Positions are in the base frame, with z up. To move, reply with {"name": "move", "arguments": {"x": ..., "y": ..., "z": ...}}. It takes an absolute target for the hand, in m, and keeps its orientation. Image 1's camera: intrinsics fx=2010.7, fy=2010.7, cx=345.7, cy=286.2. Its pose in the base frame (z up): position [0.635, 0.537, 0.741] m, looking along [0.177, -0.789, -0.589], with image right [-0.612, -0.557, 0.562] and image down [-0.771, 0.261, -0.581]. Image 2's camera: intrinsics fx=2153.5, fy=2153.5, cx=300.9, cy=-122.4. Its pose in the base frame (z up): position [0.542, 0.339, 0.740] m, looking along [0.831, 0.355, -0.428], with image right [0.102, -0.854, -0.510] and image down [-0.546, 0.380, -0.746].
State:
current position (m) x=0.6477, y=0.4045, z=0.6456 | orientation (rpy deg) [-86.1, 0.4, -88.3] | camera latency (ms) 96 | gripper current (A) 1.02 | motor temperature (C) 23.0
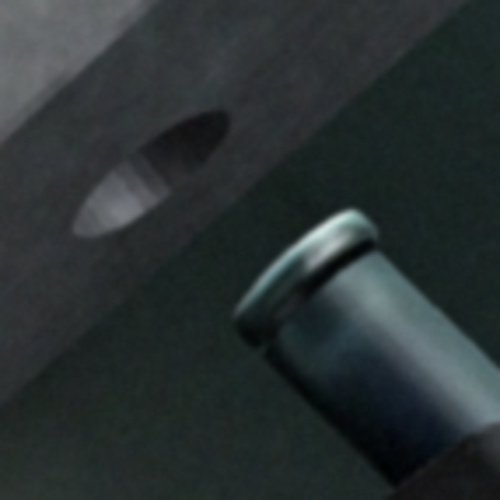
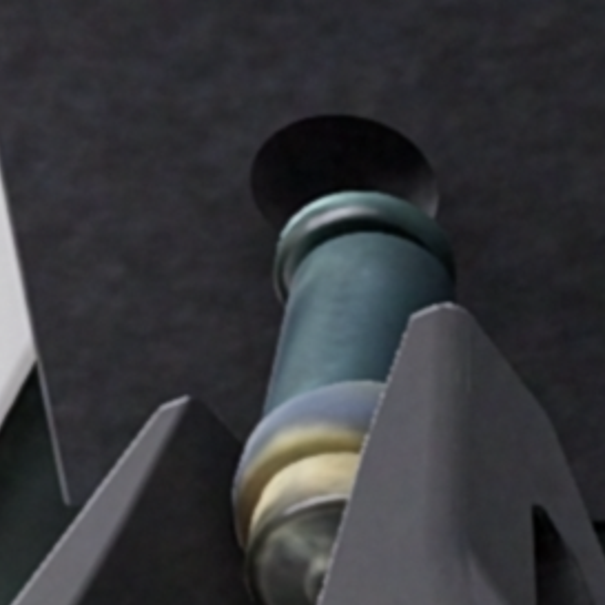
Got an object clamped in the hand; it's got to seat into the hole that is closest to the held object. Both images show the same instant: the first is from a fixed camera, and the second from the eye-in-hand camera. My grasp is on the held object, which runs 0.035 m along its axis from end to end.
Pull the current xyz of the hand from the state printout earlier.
x=0.6477, y=0.4045, z=0.6456

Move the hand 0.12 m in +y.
{"name": "move", "arguments": {"x": 0.6477, "y": 0.5245, "z": 0.6456}}

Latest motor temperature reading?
23.0 C

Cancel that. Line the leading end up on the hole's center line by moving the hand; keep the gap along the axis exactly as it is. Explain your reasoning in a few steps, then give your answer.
Now at x=0.6477, y=0.4045, z=0.6456
Move by x=0.0000, y=0.0046, z=-0.0020
x: 0.6477 + 0.0000 = 0.6477
y: 0.4045 + 0.0046 = 0.4091
z: 0.6456 - 0.0020 = 0.6436
Answer: {"name": "move", "arguments": {"x": 0.6477, "y": 0.4091, "z": 0.6436}}
